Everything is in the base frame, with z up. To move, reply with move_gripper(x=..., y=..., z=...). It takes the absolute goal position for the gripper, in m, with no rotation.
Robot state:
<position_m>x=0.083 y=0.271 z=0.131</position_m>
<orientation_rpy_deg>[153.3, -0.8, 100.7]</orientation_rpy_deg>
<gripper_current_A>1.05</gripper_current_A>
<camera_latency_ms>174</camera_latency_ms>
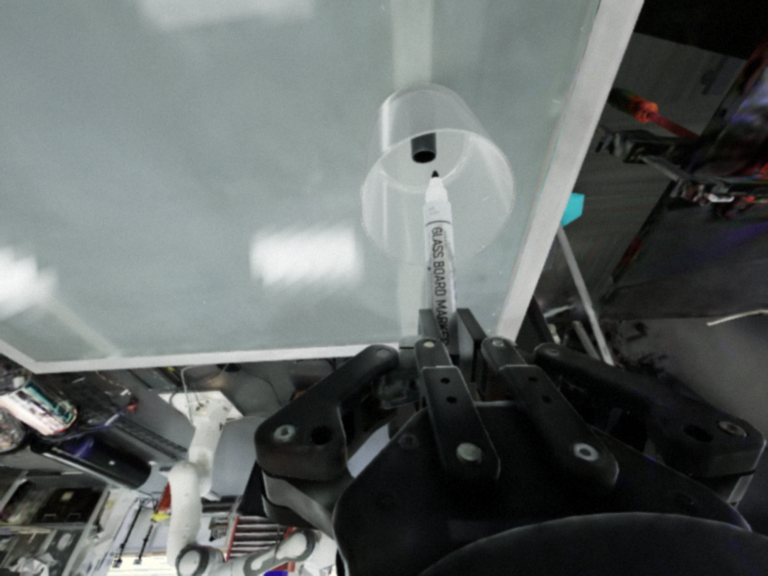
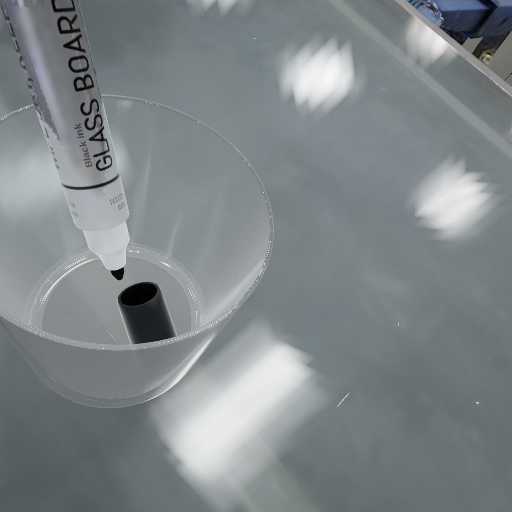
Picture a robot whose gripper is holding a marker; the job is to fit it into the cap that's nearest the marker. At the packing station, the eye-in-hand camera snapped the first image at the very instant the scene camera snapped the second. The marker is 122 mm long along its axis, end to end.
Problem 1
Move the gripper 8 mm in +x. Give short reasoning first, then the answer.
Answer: Now at x=0.083 y=0.271 z=0.131
Move by x=0.008 y=0.000 z=0.000
x: 0.083 + 0.008 = 0.091
y: 0.271 + 0.000 = 0.271
z: 0.131 + 0.000 = 0.131
=> move_gripper(x=0.091, y=0.271, z=0.131)
